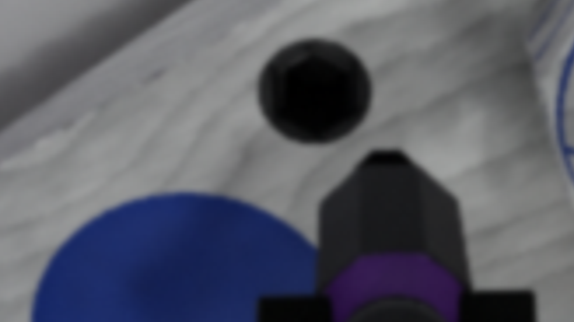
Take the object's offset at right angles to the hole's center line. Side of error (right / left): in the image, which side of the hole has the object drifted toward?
Right

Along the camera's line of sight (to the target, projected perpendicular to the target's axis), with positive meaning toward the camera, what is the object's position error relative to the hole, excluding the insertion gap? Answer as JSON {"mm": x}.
{"mm": -1.2}

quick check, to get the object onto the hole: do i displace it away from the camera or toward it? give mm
toward the camera, 1.2 mm
